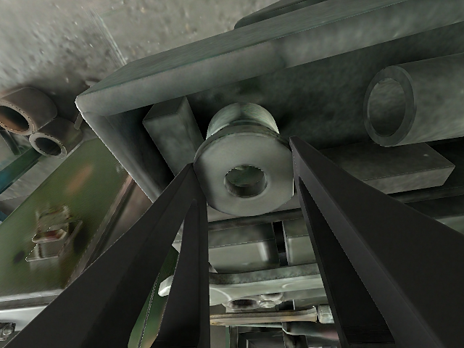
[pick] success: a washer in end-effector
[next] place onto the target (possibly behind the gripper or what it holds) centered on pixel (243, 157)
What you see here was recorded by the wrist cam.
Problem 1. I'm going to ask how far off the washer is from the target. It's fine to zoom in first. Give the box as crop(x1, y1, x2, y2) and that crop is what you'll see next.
crop(180, 60, 340, 220)
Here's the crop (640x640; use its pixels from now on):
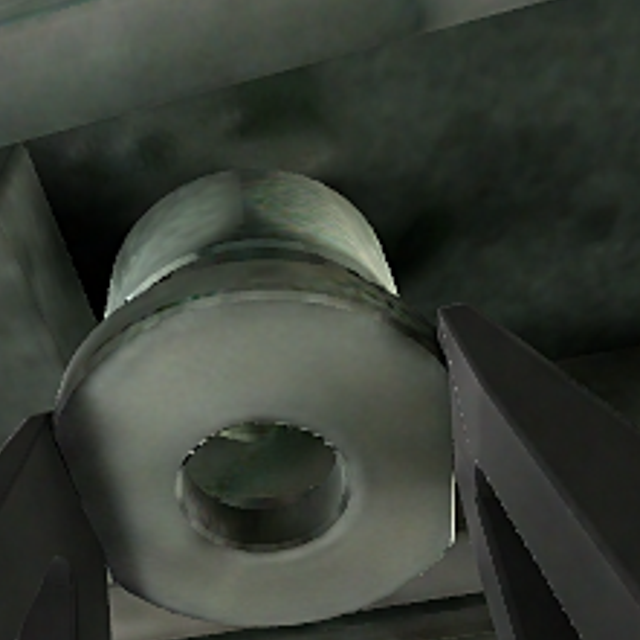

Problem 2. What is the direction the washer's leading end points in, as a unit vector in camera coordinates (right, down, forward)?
[0.02, -0.64, 0.77]

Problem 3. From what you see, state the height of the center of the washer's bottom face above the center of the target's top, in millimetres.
13.5 mm

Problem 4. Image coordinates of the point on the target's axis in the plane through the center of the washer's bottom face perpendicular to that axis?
(262, 462)

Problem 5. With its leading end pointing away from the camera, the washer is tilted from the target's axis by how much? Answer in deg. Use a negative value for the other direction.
3

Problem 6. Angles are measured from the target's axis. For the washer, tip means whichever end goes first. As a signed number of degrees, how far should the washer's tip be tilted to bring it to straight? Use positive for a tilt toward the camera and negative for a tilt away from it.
+3°

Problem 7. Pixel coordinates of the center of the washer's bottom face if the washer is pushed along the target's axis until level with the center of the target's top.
(253, 377)

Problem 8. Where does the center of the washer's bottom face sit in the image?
(259, 449)

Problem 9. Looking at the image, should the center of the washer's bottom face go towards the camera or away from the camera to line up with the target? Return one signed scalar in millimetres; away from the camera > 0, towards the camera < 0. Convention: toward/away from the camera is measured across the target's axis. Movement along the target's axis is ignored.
2.0

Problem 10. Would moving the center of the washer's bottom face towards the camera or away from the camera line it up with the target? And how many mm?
away, 2.0 mm

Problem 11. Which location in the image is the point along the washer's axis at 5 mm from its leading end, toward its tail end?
(261, 478)

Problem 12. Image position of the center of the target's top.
(255, 389)
